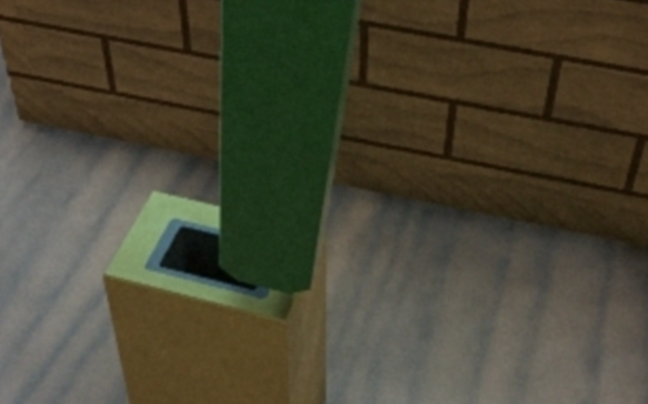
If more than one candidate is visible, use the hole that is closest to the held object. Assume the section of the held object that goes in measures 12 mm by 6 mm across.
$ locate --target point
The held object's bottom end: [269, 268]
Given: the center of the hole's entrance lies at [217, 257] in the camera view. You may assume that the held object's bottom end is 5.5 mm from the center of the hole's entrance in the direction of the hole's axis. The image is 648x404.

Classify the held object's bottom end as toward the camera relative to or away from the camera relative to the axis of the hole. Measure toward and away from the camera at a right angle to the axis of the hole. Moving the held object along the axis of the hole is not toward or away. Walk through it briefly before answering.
Leading end at [269, 268], hole at [217, 257]
Gap along the axis ≈ 5.5 mm
Pushed straight in, it lands at [270, 296]
Its miss has a component of 42.4 px toward the camera
Scale that way ≈ 5.59 px/mm
Offset = 42.4 / 5.59 = 7.6 mm
=> toward
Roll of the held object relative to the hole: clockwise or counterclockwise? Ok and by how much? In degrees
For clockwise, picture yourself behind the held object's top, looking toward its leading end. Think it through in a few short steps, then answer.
Across its leading end, its midline runs from [232, 259] to [307, 278]
Matched to the hole, that would run from [233, 256] to [306, 281]
So it's rolled about 5° counterclockwise
=> 5° counterclockwise
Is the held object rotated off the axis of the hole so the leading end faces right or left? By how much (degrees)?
3° left
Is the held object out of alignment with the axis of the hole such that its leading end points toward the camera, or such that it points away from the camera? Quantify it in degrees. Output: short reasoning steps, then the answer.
Leading end at [269, 268]
30 mm back along its center line: [281, 134]
If it were straight, that would be at [260, 87]
The difference has a component of 42.8 px toward the camera
At about 6.14 px/mm, that's 42.8 / 6.14 = 7.0 mm
Its top leans asin(7.0 / 30) = 13° that way, so its leading end points away from the camera
=> 13° away
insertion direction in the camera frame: [0.00, 0.64, 0.77]
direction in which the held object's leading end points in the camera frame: [-0.08, 0.45, 0.89]
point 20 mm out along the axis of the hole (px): [206, 148]
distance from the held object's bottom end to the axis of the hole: 10.2 mm
